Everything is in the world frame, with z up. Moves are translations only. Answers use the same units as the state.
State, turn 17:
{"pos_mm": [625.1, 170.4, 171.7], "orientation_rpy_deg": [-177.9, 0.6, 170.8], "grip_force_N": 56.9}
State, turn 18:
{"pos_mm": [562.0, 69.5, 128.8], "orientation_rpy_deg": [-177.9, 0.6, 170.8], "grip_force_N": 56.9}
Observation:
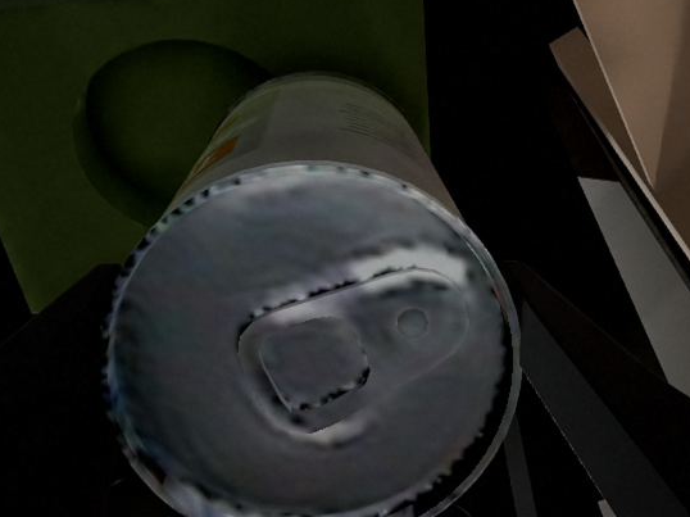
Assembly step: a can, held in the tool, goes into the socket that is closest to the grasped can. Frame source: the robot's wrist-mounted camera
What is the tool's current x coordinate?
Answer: 562.0 mm

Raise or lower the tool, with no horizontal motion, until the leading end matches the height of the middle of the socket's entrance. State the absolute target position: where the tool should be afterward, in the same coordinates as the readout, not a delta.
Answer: [562.0, 69.5, 118.7]

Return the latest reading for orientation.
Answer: [-177.9, 0.6, 170.8]
